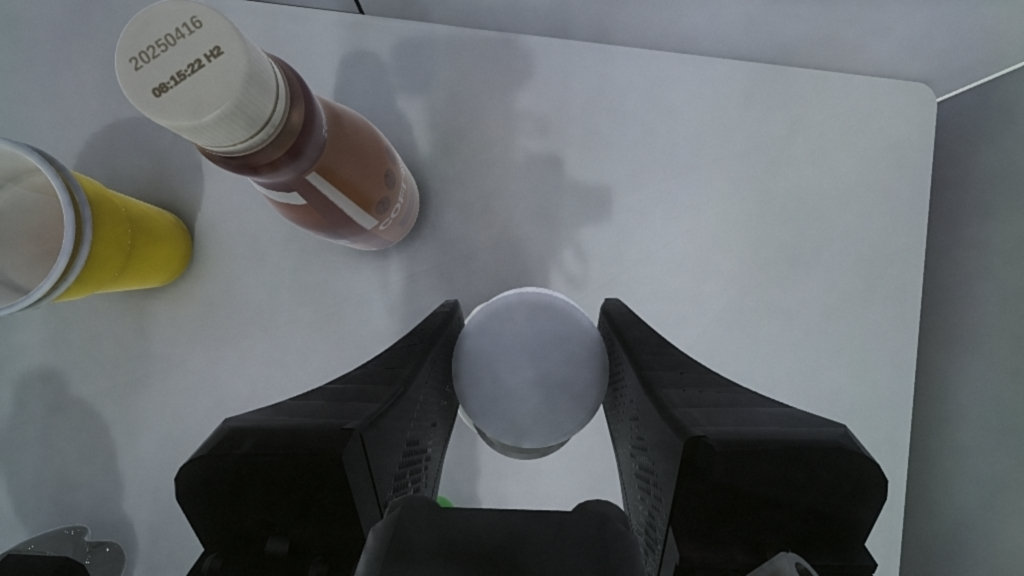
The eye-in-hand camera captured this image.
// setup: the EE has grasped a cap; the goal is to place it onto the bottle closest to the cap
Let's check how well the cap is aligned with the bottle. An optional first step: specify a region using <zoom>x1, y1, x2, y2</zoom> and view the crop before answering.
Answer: <zoom>360, 180, 680, 500</zoom>
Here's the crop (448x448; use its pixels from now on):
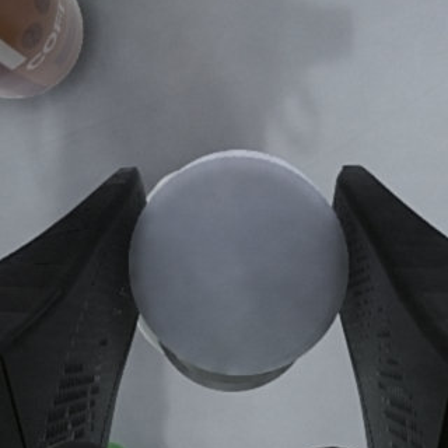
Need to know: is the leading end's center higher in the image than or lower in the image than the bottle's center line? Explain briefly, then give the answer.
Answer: Leading end at (239, 247), bottle at (233, 311)
Gap along the axis ≈ 4.1 mm
Pushed straight on, it lands at (237, 244)
Its miss has a component of 67.1 px toward the top of the picture
Scale that way ≈ 4.85 px/mm
Offset = 67.1 / 4.85 = 13.8 mm
Answer: higher
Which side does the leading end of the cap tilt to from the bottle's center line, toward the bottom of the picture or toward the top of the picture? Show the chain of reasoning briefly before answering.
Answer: Leading end at (239, 247)
10 mm back along its center line: (238, 258)
If it were straight, that would be at (244, 255)
The difference has a component of 2.5 px toward the bottom of the picture
At about 5.47 px/mm, that's 2.5 / 5.47 = 0.5 mm
Its back end leans asin(0.5 / 10) = 3° that way, so its leading end points toward the top of the picture
Answer: up
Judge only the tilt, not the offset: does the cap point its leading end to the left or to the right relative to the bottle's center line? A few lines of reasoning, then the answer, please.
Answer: Leading end at (239, 247)
10 mm back along its center line: (238, 258)
If it were straight, that would be at (244, 255)
The difference has a component of 6.0 px to the left
At about 5.45 px/mm, that's 6.0 / 5.45 = 1.1 mm
Its back end leans asin(1.1 / 10) = 6° that way, so its leading end points to the right
Answer: right
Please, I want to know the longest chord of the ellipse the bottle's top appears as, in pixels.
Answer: 163 px
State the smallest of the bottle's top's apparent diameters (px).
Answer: 159 px
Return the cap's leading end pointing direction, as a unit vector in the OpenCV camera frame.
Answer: [0.06, -0.04, 1.00]
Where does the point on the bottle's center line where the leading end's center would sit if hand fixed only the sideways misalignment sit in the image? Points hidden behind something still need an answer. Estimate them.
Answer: (235, 316)
